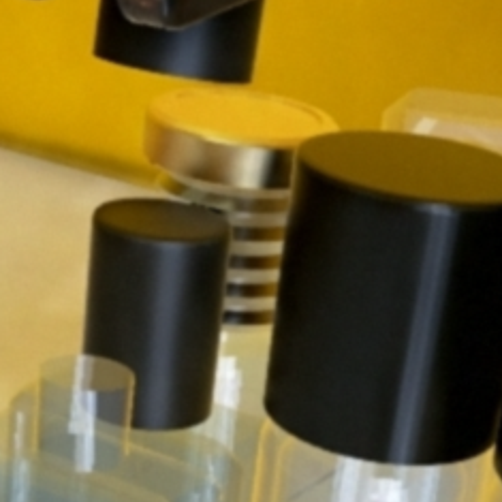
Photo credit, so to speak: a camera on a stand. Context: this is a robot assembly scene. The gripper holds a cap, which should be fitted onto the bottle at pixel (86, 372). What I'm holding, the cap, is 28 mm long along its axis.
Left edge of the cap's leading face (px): [92, 53]
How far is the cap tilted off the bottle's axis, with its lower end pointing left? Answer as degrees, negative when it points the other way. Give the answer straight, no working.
3
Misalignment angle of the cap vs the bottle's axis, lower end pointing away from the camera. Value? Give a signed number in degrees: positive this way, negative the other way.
-8
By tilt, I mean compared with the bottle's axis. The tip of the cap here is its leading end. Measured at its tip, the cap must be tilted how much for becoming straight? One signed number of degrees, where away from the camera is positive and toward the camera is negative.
+8°
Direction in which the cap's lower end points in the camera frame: [-0.18, 0.93, 0.33]
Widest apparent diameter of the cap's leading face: 162 px
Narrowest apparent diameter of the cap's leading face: 16 px
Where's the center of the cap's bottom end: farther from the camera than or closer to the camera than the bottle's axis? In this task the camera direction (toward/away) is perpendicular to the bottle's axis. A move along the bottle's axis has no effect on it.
Closer
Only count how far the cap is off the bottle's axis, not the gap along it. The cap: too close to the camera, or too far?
Too close
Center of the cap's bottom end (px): [172, 67]
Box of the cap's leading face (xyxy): [92, 52, 251, 84]
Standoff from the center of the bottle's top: 42 mm
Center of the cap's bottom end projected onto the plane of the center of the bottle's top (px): [142, 389]
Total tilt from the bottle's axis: 8 deg
